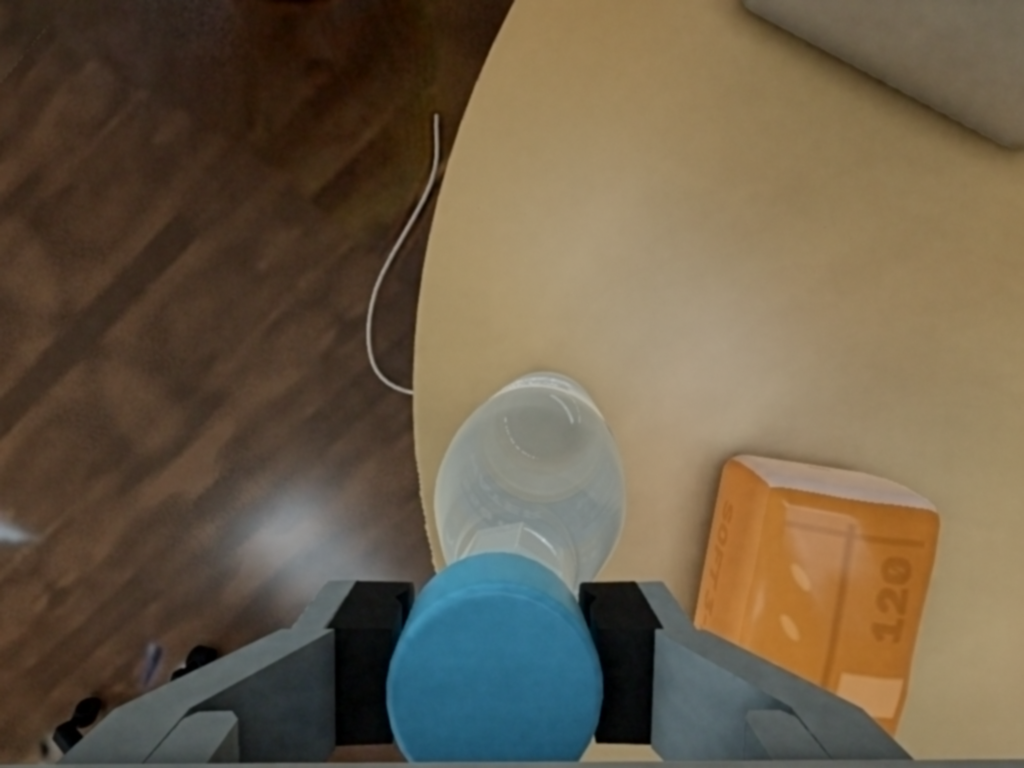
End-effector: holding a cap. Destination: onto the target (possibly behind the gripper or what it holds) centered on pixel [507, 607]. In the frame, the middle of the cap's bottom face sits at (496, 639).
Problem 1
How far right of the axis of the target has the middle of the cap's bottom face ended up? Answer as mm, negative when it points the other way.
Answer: -0.7
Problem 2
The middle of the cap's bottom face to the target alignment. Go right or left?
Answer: Right
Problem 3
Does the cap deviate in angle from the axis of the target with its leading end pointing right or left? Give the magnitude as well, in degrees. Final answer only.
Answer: 6° left
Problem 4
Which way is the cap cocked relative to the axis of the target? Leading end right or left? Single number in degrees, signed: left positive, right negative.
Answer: 6
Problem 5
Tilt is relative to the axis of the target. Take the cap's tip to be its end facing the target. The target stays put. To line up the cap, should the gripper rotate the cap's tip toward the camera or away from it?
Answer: Rotate the tip 7° toward the camera.
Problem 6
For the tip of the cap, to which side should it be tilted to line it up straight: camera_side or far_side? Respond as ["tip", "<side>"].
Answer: ["tip", "camera_side"]
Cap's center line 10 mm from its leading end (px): (495, 674)
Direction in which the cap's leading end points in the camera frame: [-0.03, 0.02, 1.00]
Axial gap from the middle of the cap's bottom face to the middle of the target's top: 9.3 mm
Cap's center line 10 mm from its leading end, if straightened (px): (486, 680)
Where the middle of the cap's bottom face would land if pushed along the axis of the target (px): (502, 609)
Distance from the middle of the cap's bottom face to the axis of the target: 0.9 mm
